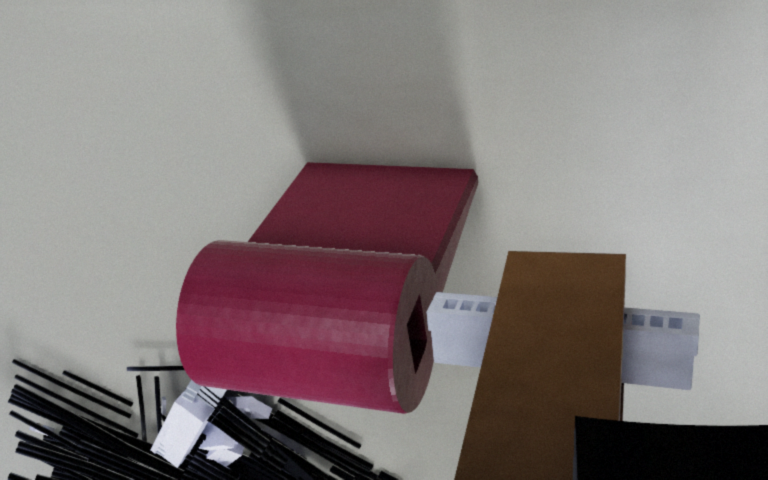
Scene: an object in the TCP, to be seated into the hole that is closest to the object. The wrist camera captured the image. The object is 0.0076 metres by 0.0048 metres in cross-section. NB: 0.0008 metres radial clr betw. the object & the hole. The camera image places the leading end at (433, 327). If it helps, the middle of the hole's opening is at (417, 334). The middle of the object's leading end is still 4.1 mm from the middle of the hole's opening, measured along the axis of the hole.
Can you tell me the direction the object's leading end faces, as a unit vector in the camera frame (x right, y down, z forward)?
[-0.94, -0.06, 0.33]
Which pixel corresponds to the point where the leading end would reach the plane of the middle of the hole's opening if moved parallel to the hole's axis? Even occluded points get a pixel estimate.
(401, 323)
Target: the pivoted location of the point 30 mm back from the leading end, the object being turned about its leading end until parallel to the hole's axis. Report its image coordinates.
(686, 353)
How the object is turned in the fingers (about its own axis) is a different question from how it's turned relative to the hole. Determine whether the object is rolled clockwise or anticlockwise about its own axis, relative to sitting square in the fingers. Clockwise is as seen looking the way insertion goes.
Clockwise
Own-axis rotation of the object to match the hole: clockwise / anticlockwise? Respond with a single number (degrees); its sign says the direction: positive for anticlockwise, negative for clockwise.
9
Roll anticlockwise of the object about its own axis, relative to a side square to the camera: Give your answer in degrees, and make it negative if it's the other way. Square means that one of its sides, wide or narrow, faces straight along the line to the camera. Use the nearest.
34
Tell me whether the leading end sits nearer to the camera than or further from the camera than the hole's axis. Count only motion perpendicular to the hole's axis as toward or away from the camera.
Nearer
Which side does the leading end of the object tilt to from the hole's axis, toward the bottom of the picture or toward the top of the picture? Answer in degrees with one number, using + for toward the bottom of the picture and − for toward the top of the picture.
0
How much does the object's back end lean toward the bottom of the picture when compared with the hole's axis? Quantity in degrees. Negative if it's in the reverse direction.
0
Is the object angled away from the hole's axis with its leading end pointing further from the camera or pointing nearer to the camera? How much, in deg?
0°
